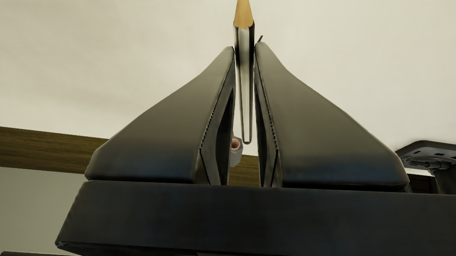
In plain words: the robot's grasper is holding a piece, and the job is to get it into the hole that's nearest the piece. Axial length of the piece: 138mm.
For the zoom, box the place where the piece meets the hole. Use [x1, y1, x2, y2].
[190, 100, 290, 200]
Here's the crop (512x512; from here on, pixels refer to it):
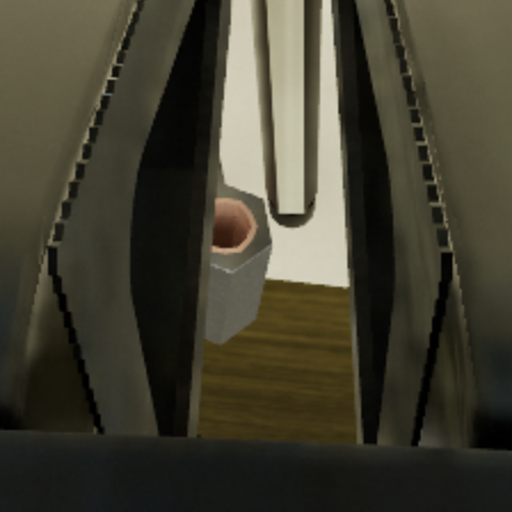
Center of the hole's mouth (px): (224, 225)
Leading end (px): (292, 208)
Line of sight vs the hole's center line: 26°
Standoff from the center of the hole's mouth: 2.1 mm
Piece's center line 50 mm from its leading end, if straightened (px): (336, 28)
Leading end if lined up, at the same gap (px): (225, 219)
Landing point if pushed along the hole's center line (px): (290, 214)

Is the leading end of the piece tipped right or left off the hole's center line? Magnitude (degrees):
Right, 6°

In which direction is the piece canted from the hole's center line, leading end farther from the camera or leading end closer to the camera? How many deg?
Farther, 7°

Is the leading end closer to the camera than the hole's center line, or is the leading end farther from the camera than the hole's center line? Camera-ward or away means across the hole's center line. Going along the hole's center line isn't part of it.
Farther

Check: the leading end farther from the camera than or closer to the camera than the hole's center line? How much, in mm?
Farther, 4.3 mm

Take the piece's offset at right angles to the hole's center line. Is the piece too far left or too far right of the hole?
right
